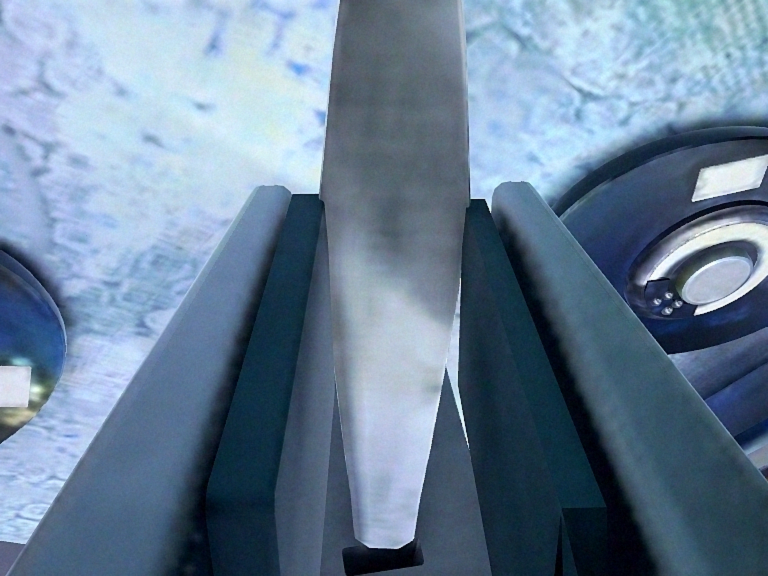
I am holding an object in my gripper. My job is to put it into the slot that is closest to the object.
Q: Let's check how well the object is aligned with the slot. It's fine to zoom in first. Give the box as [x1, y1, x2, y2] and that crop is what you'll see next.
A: [220, 306, 490, 576]
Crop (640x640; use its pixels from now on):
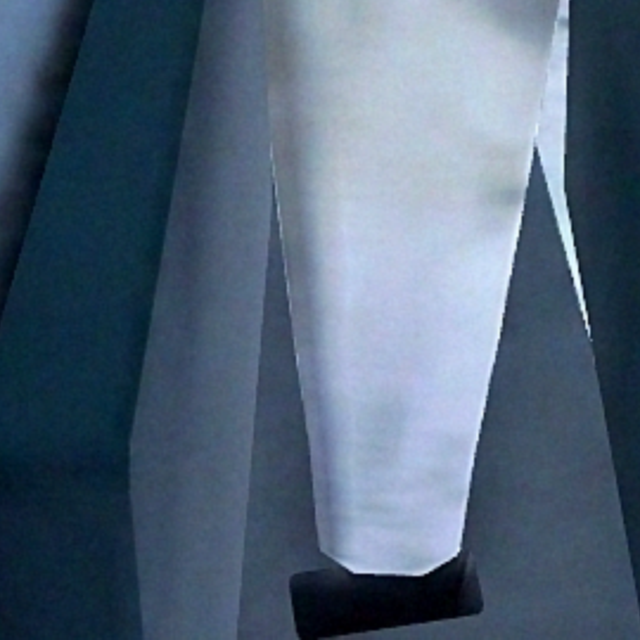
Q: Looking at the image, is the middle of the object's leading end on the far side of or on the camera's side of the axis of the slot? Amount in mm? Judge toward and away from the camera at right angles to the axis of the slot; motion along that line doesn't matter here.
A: 1.7 mm to the camera's side
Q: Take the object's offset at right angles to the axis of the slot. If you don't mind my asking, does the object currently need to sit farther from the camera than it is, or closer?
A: farther
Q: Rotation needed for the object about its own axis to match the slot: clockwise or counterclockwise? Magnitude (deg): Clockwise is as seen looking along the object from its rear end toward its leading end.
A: 12° counterclockwise
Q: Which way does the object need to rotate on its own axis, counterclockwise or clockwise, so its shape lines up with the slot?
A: Counterclockwise
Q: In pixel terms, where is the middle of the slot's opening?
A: (386,593)
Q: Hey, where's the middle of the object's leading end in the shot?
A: (388,557)
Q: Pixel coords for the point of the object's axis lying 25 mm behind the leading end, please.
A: (394,377)
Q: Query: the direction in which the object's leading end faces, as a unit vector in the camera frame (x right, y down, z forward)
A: [-0.01, 0.66, 0.75]
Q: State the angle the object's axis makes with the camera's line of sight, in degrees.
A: 24
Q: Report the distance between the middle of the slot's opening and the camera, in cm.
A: 14.6 cm
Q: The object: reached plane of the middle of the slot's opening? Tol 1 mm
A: No
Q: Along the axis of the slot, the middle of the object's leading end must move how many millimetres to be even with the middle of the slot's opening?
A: 10.4 mm
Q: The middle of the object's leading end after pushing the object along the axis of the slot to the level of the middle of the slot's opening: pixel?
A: (379,615)
